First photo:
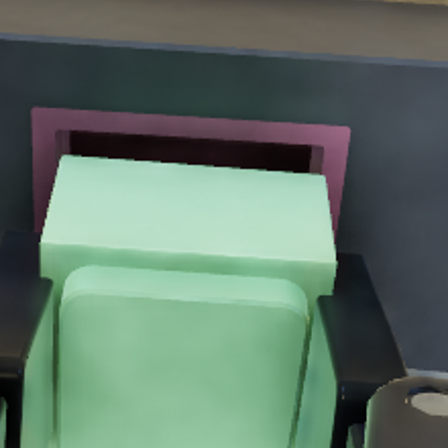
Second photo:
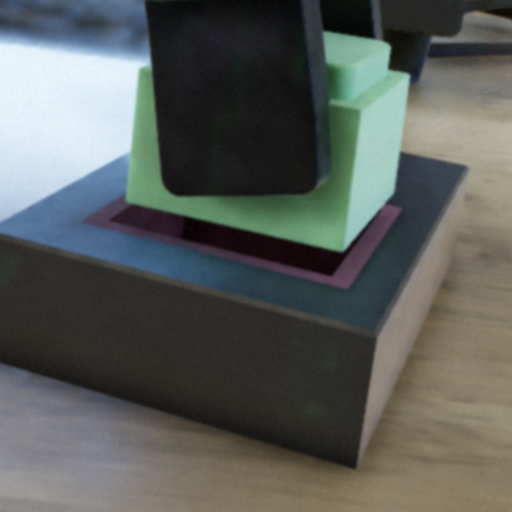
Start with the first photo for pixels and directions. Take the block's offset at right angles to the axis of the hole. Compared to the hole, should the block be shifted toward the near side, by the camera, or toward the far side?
Toward the near side, 2 mm.

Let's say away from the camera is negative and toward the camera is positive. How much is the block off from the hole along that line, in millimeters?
-2 mm
